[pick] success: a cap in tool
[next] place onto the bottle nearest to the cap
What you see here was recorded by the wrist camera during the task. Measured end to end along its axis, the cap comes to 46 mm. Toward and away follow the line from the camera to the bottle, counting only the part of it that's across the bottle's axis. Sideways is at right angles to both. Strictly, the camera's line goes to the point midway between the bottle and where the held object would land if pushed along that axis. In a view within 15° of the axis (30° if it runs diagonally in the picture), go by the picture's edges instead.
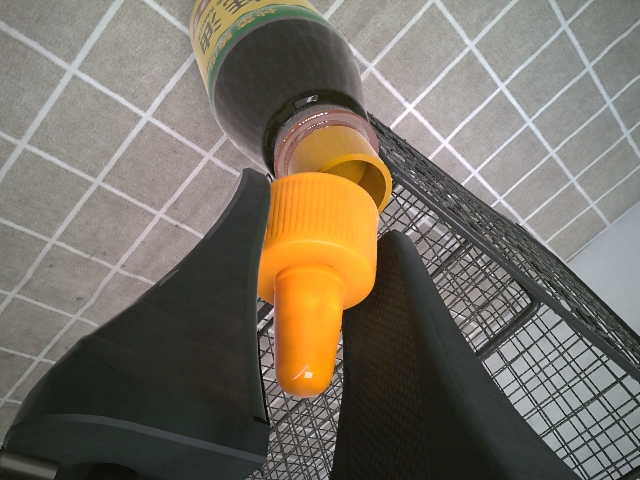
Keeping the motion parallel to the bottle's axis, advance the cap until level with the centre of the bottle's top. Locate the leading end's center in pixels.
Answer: (309,204)

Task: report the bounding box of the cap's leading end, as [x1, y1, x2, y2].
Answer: [252, 170, 378, 256]

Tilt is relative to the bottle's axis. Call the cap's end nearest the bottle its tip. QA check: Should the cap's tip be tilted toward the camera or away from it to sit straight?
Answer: The tip should be tilted 3° away from the camera.

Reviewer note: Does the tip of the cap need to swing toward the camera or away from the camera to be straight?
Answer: The tip needs to swing 3° away from the camera.

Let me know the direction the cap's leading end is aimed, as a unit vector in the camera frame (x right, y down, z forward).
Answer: [0.04, -0.77, 0.64]

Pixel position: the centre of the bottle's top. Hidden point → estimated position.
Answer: (348,195)

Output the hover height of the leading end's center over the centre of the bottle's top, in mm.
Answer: 6 mm

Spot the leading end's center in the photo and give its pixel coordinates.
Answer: (315,217)

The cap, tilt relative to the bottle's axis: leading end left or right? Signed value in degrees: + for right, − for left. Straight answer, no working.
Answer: 21

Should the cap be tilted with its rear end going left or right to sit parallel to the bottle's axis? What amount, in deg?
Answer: right, 21 degrees

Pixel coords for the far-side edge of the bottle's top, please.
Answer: (363,227)
